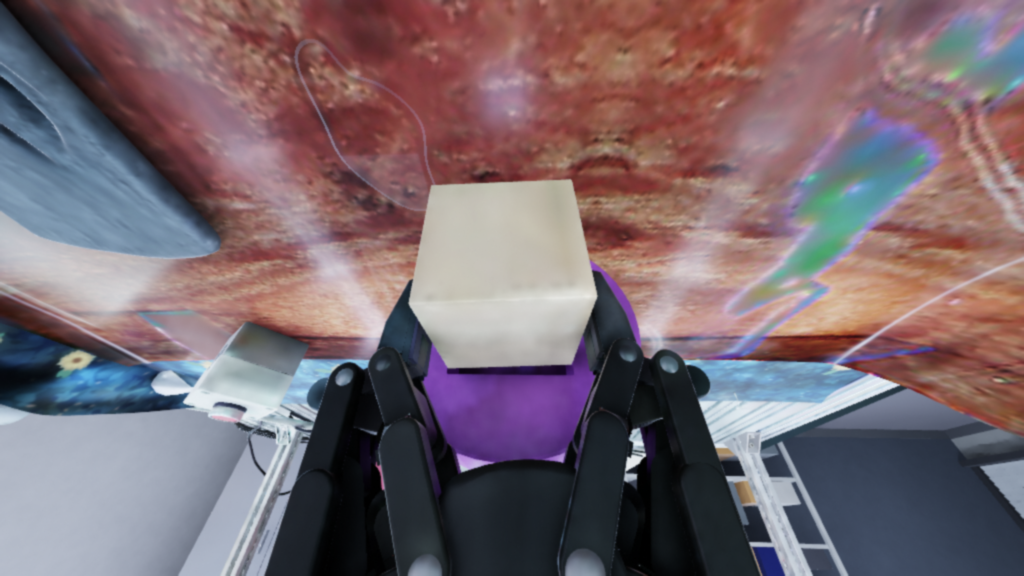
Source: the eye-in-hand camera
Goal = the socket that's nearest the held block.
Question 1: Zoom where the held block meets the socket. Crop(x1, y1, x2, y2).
crop(380, 180, 650, 450)
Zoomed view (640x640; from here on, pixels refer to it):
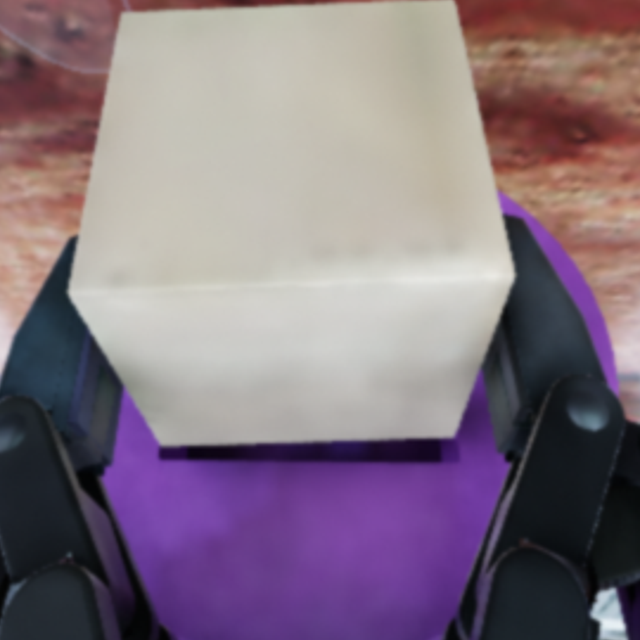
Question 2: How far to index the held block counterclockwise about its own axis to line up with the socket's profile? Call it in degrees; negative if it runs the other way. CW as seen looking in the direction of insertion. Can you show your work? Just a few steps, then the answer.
Across its leading end, its midline runs from (171, 320) to (437, 310)
Matched to the socket, that would run from (172, 314) to (437, 316)
So it's rolled about 3° counterclockwise
So: -3
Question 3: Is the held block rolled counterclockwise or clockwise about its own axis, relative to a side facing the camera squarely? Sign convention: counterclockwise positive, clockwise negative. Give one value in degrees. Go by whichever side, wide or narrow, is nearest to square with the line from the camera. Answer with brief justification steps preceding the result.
Across its leading end, its midline runs from (171, 320) to (437, 310)
Square to the camera, that would run from (171, 326) to (436, 304)
So it's rolled about 3° clockwise
So: -3
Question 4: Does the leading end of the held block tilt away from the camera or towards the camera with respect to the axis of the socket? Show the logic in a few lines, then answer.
If it were straight, the held block would be seen about 35° from end-on
It's seen about 30° from end-on
Its tail end leans 35 - 30 = 5° towards the camera, so its leading end points away from the camera
So: away
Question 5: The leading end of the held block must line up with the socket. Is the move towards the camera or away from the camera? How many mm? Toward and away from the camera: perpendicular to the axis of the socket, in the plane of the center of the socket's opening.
0.6 mm away
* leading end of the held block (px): (304, 315)
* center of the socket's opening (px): (310, 334)
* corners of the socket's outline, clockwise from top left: (194, 235), (435, 234), (460, 463), (156, 460)
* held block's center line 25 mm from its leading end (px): (299, 252)
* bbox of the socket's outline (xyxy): [156, 234, 460, 463]
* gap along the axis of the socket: 9.0 mm
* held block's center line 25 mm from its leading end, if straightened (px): (298, 243)
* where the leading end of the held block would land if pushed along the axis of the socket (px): (305, 337)
